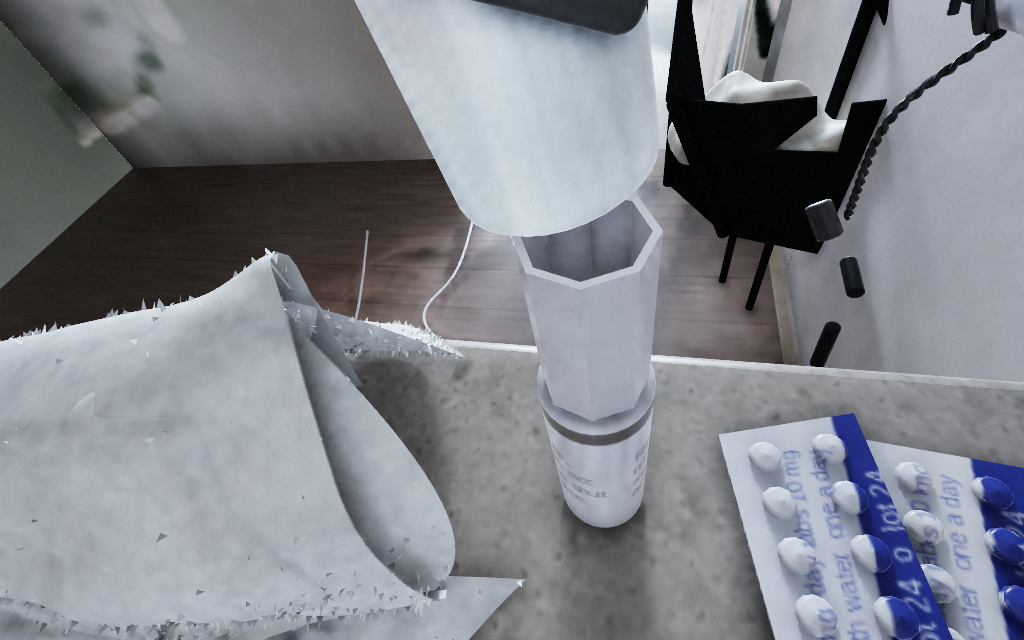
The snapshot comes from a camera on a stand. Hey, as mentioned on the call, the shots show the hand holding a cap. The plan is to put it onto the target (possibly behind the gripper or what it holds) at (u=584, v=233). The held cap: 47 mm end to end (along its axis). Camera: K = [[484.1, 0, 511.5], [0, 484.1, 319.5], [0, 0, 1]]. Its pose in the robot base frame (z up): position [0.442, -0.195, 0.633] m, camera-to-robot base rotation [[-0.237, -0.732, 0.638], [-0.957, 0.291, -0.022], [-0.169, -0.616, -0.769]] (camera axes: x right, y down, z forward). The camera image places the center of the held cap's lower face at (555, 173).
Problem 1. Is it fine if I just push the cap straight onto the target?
Not yet. Tilt the cap's rear end 9° right, pivoting on its leading end. Move the cap 3.6 mm right. Then slide it straight on.
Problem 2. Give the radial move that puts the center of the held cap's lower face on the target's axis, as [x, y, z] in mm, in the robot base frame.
[-0.9, -3.4, 0.0]
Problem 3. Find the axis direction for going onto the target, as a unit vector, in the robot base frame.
[0.00, 0.00, -1.00]
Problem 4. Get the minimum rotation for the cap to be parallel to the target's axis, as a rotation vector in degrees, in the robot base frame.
[8, -3, 0]
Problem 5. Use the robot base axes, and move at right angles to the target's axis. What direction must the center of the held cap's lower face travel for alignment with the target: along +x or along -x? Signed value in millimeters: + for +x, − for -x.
-0.9
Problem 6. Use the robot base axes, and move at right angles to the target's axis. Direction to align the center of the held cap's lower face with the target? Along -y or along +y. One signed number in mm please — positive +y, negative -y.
-3.4
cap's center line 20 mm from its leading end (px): (513, 31)
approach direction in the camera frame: [0.17, 0.62, 0.77]
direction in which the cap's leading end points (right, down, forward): [0.32, 0.61, 0.73]
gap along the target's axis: 12.2 mm
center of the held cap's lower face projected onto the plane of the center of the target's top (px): (563, 235)
